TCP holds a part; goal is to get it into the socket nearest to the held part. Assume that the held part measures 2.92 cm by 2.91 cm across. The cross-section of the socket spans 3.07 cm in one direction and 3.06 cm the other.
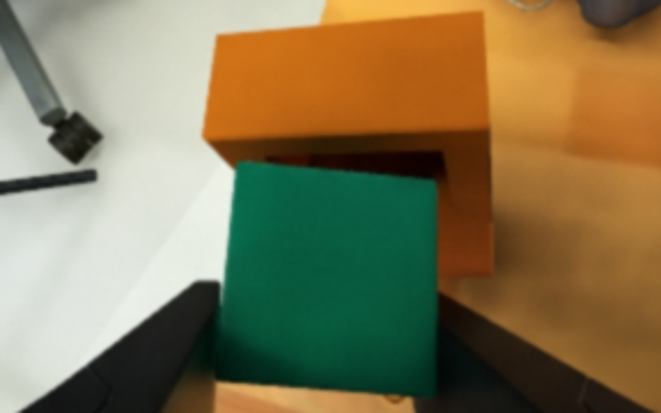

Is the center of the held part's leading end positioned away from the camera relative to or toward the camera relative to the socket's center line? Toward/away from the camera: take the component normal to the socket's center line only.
Toward
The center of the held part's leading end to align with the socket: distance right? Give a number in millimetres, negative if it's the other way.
7.2
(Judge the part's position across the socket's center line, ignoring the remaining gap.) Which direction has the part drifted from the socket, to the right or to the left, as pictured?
It has drifted to the left.
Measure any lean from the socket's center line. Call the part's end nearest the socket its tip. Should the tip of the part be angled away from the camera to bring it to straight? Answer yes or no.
yes
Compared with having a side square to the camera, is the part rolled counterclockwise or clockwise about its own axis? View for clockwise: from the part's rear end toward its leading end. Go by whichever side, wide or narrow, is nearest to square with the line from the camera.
Clockwise
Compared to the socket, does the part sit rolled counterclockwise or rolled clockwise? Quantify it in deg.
Clockwise, 22.2°
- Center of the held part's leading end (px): (322, 191)
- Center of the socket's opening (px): (364, 183)
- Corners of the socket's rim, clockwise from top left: (262, 156), (442, 150), (453, 207), (306, 209)
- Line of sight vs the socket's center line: 70.6°
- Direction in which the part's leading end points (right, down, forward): [0.08, -0.94, 0.33]
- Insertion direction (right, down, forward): [0.08, -0.90, 0.42]
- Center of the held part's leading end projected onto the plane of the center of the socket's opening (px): (325, 149)
